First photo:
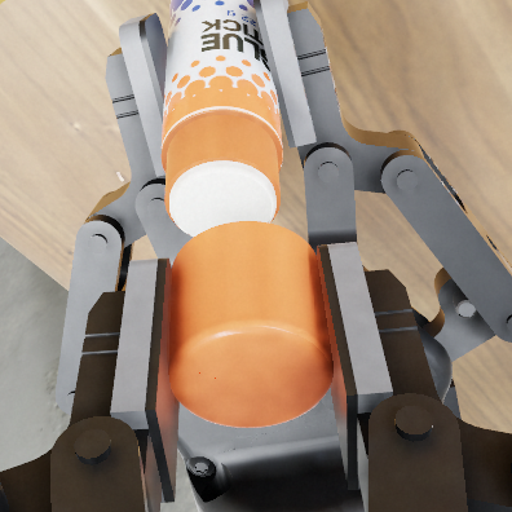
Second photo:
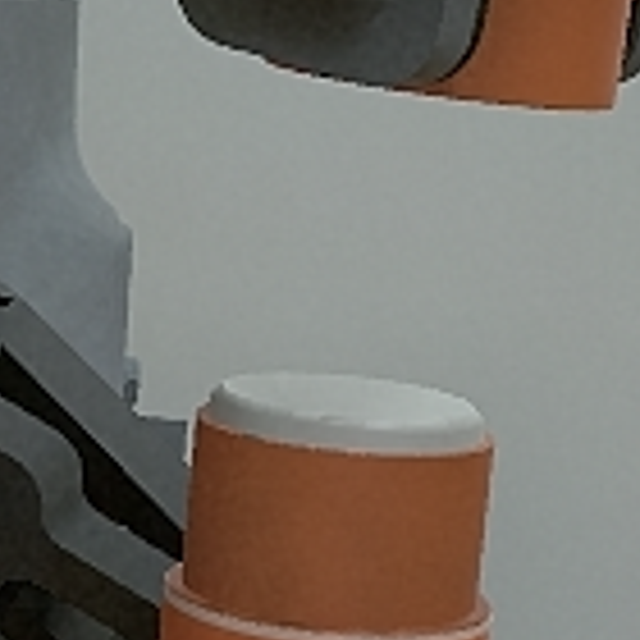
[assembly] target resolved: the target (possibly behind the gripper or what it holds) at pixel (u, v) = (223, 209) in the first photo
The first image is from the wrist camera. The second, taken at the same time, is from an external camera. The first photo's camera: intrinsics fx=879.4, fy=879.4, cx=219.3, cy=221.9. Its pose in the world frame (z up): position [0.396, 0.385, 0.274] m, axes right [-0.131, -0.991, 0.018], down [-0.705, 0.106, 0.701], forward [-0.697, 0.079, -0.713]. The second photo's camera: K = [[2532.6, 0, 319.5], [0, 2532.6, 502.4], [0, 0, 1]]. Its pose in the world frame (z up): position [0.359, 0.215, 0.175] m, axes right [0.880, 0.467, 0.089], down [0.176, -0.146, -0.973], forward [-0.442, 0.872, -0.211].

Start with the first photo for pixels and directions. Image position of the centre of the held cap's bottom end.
[245, 275]
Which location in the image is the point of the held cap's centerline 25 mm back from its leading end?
[251, 384]
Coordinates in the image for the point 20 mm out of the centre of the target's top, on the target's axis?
[225, 280]
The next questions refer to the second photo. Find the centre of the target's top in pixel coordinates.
[347, 394]
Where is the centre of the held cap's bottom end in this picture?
[438, 83]
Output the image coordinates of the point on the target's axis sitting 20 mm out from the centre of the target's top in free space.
[370, 150]
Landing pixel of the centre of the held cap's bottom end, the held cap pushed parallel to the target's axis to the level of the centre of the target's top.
[405, 415]
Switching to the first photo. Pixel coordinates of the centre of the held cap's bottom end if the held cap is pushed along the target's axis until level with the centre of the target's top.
[240, 181]
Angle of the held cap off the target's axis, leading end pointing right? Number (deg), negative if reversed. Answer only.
0
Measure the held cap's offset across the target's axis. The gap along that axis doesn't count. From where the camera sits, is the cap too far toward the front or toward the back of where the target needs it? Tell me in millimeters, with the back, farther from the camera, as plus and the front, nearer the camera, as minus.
-7.9 mm
